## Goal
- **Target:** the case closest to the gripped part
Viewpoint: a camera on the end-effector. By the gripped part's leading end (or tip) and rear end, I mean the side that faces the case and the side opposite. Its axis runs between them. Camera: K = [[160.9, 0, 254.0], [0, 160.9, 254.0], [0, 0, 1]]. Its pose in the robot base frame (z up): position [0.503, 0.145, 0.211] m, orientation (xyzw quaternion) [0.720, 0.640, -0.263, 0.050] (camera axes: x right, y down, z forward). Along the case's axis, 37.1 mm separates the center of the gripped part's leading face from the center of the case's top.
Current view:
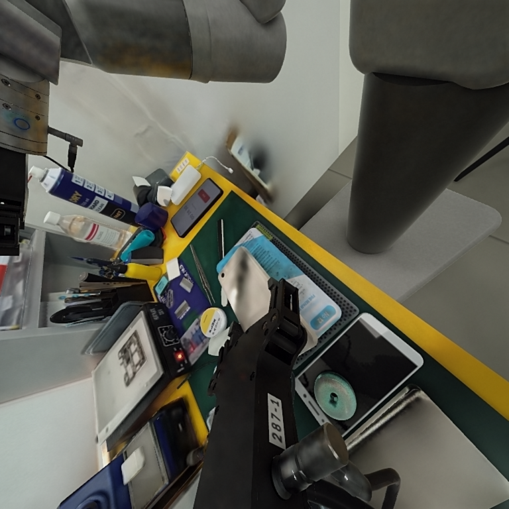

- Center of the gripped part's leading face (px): (256, 299)
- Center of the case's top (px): (265, 285)
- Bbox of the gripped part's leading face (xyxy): [222, 247, 315, 370]
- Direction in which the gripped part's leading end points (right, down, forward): [0.64, 0.25, 0.72]
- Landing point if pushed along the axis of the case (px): (268, 300)
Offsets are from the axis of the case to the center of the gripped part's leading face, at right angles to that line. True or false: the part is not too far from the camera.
True
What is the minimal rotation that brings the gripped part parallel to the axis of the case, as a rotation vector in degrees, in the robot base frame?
[-14, 2, 0]
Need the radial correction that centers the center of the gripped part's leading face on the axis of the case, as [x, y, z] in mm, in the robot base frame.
[-21.3, -2.1, 0.0]
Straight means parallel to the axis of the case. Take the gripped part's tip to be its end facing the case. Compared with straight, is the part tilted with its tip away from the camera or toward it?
It's tilted with its tip toward the camera.
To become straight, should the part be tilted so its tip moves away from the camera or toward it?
It should be tilted so its tip moves away from the camera.
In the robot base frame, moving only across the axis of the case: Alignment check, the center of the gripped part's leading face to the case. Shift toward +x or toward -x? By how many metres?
0.0213 m -x
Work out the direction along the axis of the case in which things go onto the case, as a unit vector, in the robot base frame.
[0.00, 0.00, -1.00]
